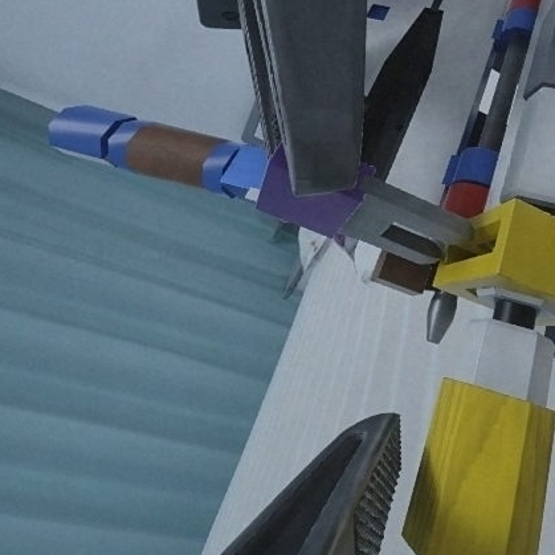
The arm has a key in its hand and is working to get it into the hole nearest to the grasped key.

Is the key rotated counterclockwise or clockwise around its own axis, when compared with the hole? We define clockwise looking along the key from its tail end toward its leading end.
Counterclockwise
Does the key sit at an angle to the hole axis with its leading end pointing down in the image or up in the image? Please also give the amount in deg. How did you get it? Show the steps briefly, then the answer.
Leading end at (453, 248)
30 mm back along its center line: (329, 195)
If it were straight, that would be at (328, 196)
The difference has a component of 0.9 px up in the image
At about 5.0 px/mm, that's 0.9 / 5.0 = 0.2 mm
Its tail end leans asin(0.2 / 30) = 0° that way
Final answer: 0°
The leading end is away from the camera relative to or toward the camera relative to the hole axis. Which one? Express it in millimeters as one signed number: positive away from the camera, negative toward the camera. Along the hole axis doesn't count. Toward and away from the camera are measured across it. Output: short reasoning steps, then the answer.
Leading end at (453, 248), hole at (469, 244)
Gap along the axis ≈ 0.8 mm
Pushed straight in, it lands at (456, 249)
Its miss has a component of 10.4 px away from the camera
Scale that way ≈ 1.58 px/mm
Offset = 10.4 / 1.58 = 6.6 mm
Final answer: 6.6
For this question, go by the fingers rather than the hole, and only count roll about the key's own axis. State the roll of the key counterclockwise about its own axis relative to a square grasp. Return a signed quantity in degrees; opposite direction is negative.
9
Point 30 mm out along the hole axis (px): (338, 189)
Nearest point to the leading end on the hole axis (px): (466, 243)
